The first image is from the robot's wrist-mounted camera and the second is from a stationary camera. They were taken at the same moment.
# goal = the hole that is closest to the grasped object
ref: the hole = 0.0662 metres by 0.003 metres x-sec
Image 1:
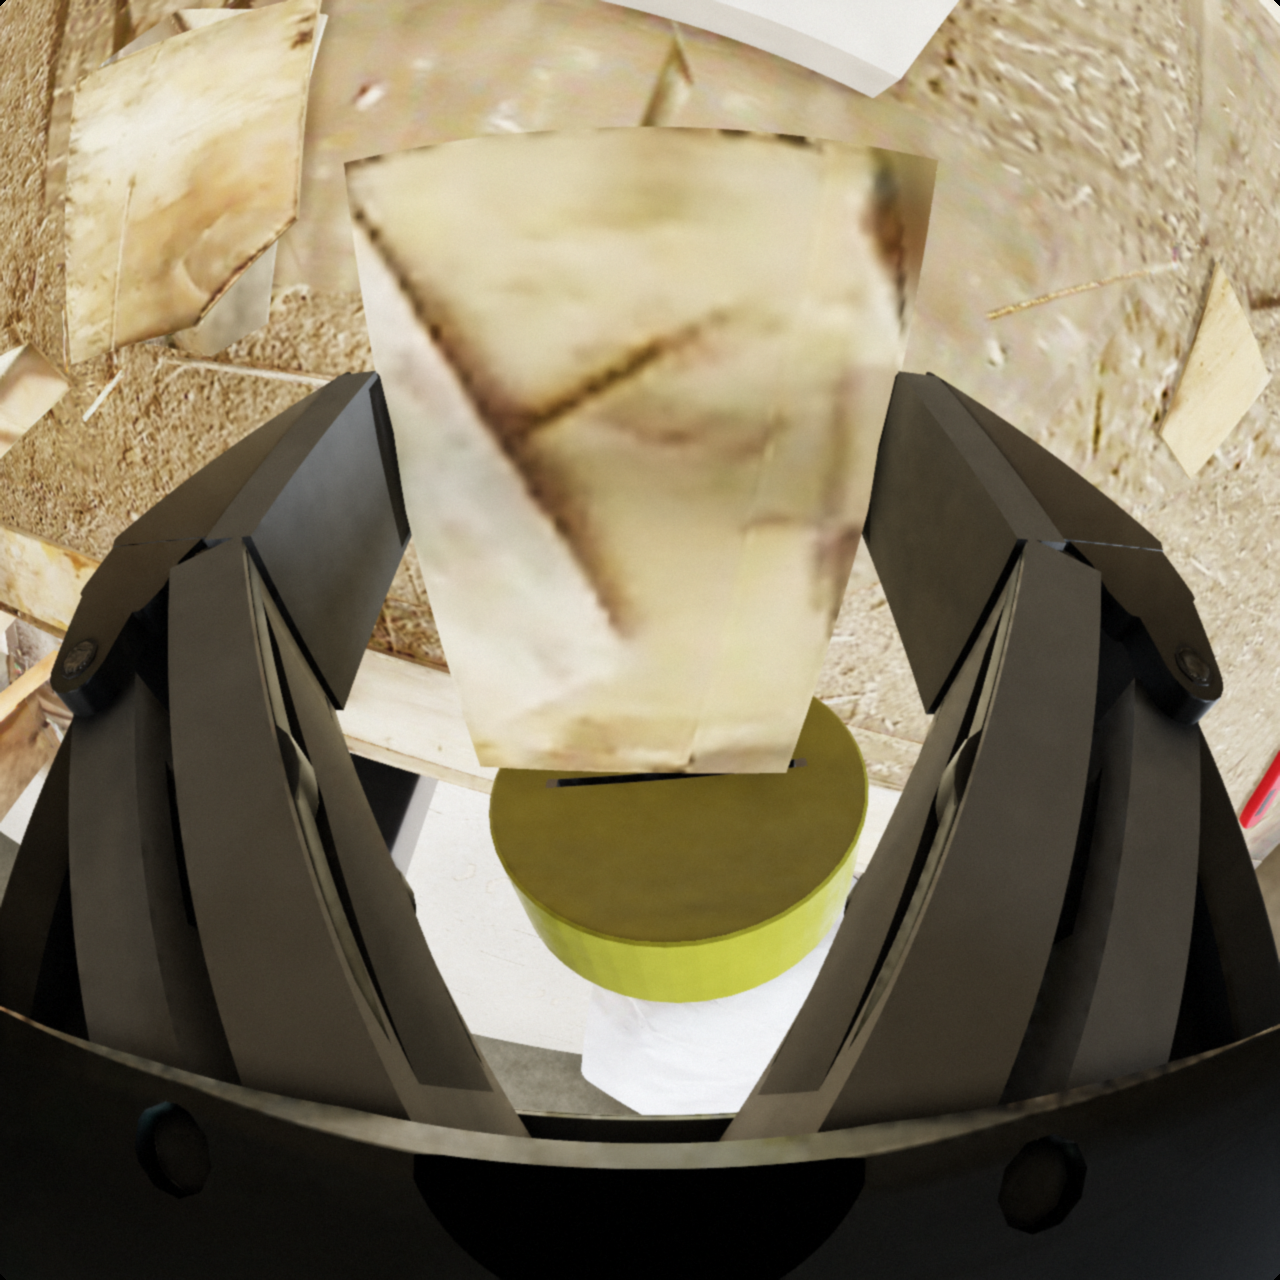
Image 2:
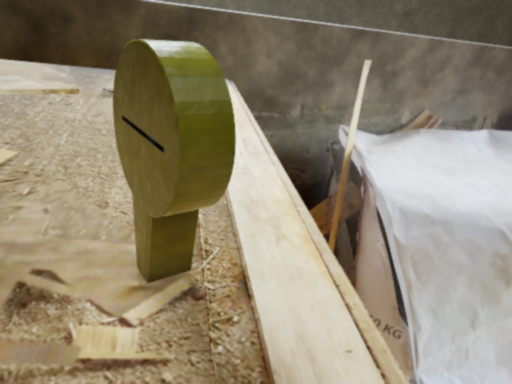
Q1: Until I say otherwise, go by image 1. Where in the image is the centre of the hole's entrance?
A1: (675, 774)
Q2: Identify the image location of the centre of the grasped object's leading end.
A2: (633, 769)
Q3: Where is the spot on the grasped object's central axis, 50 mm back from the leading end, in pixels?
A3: (637, 532)
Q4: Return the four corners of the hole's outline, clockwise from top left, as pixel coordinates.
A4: (557, 779), (794, 759), (796, 766), (556, 786)
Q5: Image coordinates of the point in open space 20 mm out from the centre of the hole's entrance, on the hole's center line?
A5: (668, 720)
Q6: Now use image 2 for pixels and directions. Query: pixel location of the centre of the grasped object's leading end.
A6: (74, 78)
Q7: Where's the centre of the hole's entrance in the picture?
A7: (140, 132)
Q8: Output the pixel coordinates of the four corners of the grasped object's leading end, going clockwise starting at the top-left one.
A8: (68, 66), (80, 89), (81, 94), (68, 70)
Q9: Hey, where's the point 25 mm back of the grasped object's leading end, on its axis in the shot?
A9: (16, 77)
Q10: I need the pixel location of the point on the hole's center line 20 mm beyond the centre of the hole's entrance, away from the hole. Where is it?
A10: (107, 134)
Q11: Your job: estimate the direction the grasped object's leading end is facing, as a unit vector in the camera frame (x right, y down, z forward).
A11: [0.88, -0.10, 0.46]
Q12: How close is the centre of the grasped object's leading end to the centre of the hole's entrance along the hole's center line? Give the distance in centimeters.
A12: 3.69 cm
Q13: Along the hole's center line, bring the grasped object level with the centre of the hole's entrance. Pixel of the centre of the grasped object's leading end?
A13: (144, 78)
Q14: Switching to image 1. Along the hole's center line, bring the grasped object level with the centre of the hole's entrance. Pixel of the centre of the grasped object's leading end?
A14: (654, 874)
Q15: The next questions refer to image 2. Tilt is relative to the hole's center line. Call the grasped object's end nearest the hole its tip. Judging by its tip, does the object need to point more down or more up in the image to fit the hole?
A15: up
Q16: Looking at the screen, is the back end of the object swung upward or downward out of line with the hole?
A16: upward
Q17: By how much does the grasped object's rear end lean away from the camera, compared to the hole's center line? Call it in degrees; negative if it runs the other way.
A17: +8
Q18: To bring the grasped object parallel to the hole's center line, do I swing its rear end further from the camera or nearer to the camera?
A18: nearer
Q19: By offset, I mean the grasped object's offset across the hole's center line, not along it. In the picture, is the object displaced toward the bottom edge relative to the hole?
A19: No
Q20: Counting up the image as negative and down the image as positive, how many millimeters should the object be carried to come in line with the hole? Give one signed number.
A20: +30.0 mm
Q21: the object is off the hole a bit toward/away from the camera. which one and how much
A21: toward, 14.3 mm
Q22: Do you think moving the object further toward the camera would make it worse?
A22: Yes
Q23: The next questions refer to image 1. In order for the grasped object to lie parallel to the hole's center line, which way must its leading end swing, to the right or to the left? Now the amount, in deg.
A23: right, 8°
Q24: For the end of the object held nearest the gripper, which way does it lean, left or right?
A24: right
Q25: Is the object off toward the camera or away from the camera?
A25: toward the camera
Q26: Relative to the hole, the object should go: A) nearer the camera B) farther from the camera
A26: B
